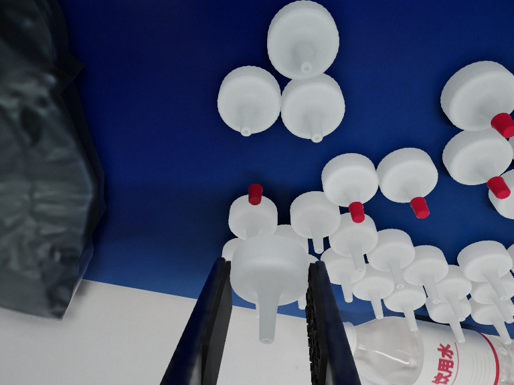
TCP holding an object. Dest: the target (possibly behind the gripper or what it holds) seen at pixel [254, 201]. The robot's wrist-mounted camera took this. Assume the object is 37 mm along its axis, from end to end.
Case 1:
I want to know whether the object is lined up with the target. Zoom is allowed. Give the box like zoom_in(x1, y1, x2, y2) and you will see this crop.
zoom_in(180, 150, 370, 340)
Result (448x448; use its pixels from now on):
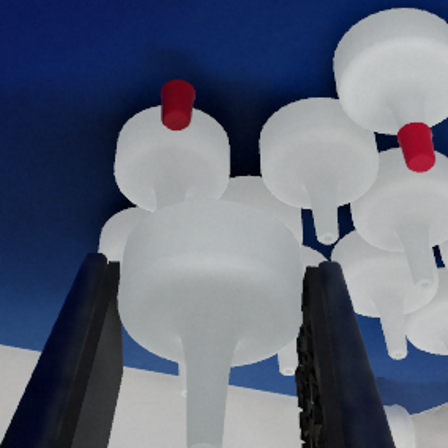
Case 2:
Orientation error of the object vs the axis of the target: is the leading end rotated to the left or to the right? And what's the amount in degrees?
right, 1.5 degrees
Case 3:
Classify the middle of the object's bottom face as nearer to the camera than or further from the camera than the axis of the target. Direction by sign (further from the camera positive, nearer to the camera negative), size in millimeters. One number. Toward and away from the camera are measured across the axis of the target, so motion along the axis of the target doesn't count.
-4.4
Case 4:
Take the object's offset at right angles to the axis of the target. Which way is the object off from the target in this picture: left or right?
right
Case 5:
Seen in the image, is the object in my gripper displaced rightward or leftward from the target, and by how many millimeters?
Rightward, 8.5 mm
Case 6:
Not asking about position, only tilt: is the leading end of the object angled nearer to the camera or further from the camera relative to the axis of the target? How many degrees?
further, 0.3 degrees
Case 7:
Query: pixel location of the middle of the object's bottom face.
(212, 258)
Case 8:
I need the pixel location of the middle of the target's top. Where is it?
(176, 121)
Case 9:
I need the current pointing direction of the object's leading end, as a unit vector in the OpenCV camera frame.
[0.06, -0.65, 0.76]
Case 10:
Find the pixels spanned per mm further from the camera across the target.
3.3
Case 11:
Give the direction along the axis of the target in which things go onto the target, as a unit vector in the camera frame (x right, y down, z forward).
[0.04, -0.65, 0.75]
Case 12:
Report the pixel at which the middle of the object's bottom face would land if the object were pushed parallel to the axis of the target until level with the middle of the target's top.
(214, 108)
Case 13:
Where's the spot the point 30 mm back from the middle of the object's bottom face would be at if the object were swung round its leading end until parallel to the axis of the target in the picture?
(210, 407)
